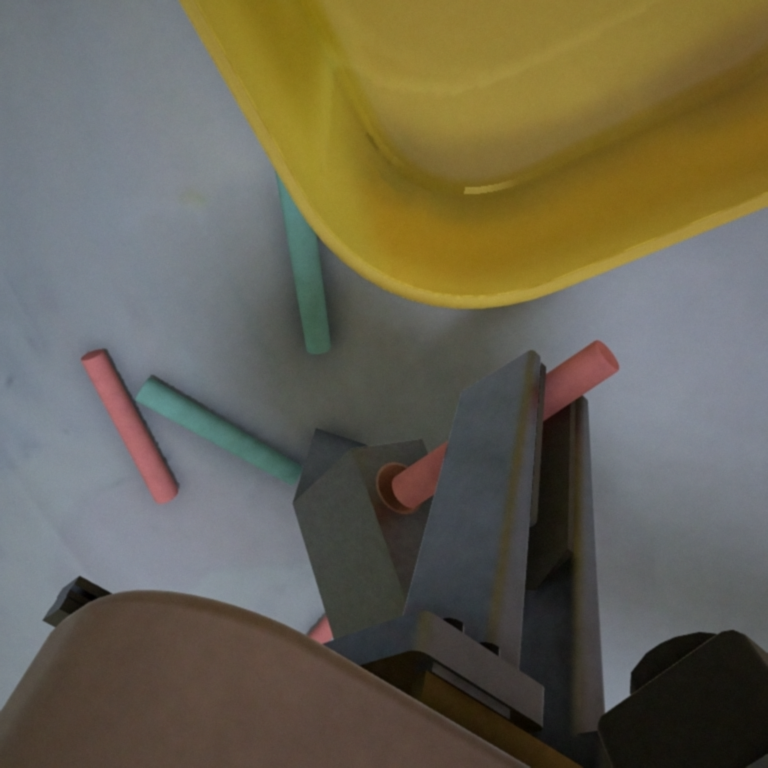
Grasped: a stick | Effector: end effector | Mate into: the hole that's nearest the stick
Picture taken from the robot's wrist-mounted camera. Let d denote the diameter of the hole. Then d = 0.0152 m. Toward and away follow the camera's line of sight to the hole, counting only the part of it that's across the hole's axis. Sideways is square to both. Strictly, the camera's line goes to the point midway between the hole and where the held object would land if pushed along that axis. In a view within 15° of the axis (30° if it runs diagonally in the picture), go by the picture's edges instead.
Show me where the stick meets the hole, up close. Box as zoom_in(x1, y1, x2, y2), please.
zoom_in(360, 440, 460, 540)
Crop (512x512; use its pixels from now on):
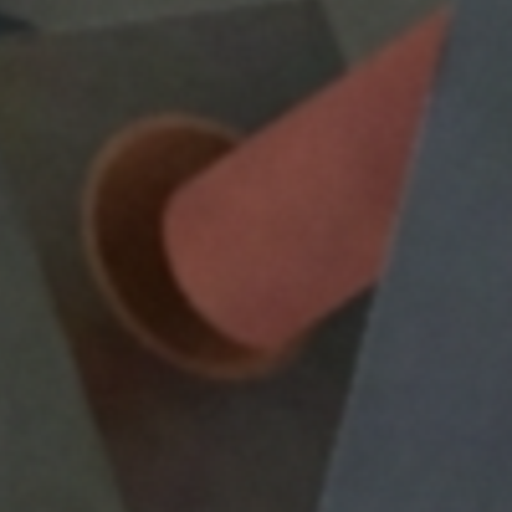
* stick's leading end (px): (227, 266)
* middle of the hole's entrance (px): (205, 244)
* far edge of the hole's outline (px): (283, 187)
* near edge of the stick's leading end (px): (184, 300)
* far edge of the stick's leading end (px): (268, 234)
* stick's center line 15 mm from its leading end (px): (408, 145)
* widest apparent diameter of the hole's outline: 257 px
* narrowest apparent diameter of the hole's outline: 197 px
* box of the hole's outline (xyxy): [94, 127, 313, 365]
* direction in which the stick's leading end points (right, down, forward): [-0.66, 0.54, 0.52]
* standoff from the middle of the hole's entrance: 2.9 mm
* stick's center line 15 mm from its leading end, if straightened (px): (365, 164)
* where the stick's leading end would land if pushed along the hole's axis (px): (202, 285)
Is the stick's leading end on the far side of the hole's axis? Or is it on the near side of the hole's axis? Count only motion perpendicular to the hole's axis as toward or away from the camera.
near side
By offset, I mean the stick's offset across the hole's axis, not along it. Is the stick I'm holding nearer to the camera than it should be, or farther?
It's nearer than it should be.
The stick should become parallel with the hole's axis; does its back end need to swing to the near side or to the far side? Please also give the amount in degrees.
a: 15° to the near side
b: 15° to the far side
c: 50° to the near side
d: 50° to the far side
a
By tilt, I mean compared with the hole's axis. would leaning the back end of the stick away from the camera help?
no
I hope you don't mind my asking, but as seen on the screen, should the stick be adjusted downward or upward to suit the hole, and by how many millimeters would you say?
Upward, 1.8 mm
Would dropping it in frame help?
No
